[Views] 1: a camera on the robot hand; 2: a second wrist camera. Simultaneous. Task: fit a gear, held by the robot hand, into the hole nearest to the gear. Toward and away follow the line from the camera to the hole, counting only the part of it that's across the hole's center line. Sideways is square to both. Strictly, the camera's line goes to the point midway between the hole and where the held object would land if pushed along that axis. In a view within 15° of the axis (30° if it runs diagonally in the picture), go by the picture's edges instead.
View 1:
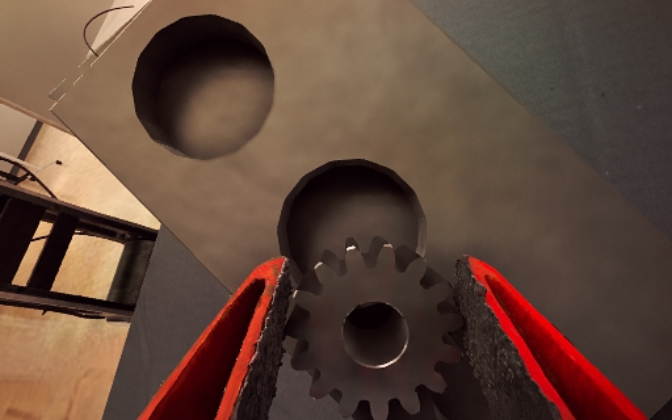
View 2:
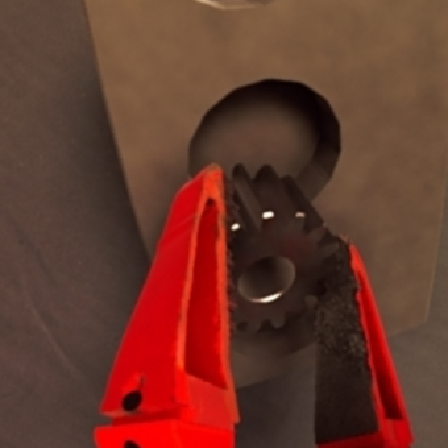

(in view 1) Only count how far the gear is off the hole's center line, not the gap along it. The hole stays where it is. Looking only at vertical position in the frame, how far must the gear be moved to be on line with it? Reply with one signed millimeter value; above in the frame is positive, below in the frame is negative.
+21.3 mm

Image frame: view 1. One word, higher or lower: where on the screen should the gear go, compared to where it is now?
higher

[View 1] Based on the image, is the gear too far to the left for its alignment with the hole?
No

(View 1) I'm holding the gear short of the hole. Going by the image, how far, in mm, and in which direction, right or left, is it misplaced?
5.0 mm, right

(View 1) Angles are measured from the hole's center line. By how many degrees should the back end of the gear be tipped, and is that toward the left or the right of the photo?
2°, toward the left.

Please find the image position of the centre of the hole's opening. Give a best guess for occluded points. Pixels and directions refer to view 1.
(351, 233)

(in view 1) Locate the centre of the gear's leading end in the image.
(367, 304)

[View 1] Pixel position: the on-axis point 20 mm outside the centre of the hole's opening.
(350, 237)

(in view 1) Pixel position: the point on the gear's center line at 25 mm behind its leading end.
(374, 333)

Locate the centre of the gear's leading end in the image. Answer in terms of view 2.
(239, 224)

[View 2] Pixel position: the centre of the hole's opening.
(267, 156)

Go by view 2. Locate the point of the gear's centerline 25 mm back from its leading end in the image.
(266, 279)

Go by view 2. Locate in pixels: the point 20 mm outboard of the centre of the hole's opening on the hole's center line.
(292, 190)

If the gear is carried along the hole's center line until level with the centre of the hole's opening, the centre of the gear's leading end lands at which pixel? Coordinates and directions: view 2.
(236, 218)

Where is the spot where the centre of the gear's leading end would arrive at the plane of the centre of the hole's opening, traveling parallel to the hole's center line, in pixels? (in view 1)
(367, 301)
